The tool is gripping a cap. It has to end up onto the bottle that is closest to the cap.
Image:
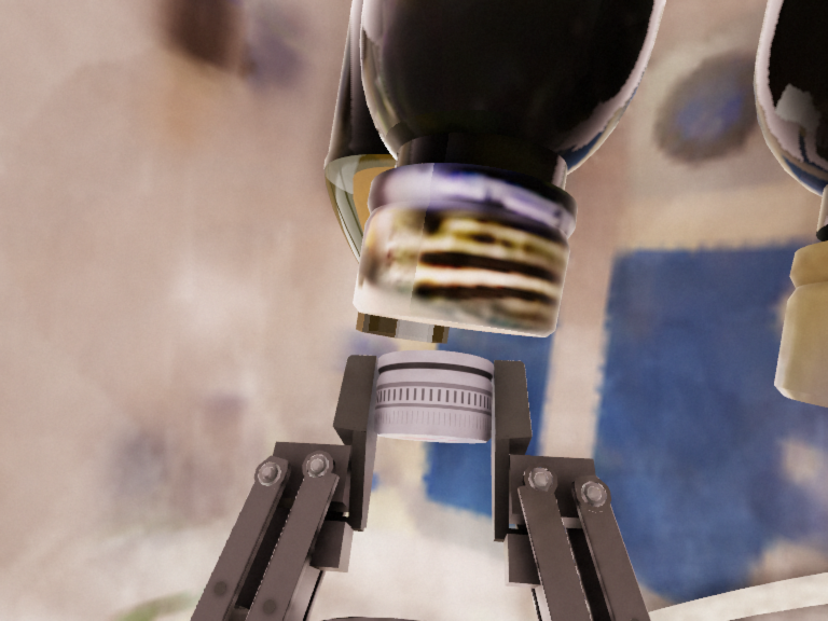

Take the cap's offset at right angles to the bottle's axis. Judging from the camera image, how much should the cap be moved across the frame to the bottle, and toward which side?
9.8 mm toward the left
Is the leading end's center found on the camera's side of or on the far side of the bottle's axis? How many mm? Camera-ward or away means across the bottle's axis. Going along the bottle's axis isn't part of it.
Can't tell exactly from this view: somewhere between 10.0 mm to the camera's side and 7.0 mm to the far side. I'd look again from closer, or from another side.
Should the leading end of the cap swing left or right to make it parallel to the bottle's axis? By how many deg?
Right, 5°
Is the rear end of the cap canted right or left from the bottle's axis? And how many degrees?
Right, 5°
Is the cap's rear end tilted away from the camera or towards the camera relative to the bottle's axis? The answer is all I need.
Towards
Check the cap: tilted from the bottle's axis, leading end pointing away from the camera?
Yes
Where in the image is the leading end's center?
(435,363)
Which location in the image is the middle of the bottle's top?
(401,336)
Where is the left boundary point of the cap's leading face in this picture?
(378,359)
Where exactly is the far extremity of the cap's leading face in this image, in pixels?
(433,374)
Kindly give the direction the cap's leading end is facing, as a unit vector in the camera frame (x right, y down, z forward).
[0.06, -0.95, 0.32]
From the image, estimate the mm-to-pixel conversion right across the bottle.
3.9
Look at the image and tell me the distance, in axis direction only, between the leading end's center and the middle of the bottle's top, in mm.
5.4 mm
